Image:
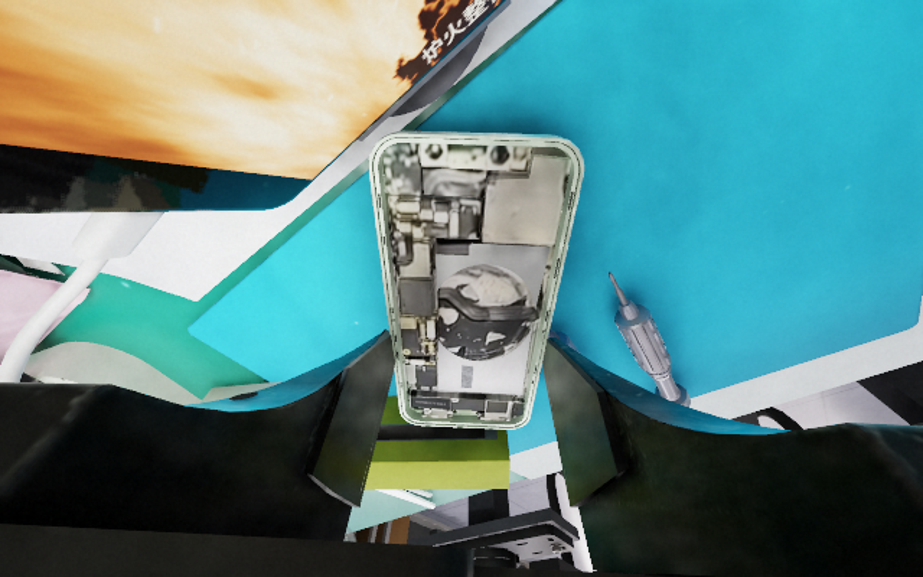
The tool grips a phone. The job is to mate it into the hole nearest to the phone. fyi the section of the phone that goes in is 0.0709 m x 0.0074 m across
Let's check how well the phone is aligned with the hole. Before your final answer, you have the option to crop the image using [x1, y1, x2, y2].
[270, 60, 730, 520]
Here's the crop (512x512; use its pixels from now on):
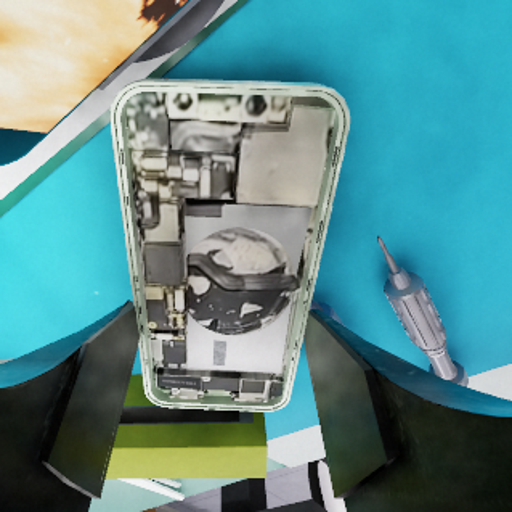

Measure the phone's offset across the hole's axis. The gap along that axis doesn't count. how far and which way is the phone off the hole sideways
23.4 mm right

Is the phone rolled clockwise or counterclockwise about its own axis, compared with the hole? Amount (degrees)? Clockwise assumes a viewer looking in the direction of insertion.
1 deg clockwise

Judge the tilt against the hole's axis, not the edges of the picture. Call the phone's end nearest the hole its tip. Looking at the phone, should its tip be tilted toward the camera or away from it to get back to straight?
away

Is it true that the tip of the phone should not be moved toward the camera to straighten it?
Yes

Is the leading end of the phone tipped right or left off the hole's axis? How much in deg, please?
7 deg left

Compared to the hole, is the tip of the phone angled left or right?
Left.

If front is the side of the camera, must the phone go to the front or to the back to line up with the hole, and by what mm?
To the back, 6.7 mm.

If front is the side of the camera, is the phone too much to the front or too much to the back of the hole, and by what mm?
Too much to the front, 6.7 mm.
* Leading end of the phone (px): (215, 403)
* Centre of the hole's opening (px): (172, 414)
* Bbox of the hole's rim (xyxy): [104, 405, 239, 423]
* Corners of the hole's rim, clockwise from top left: (108, 408), (239, 405), (239, 421), (104, 423)
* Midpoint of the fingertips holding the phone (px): (221, 303)
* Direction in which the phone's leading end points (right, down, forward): [-0.03, 0.85, 0.52]
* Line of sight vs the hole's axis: 31 deg
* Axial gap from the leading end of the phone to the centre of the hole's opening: 11.0 mm
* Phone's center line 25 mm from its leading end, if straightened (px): (212, 374)
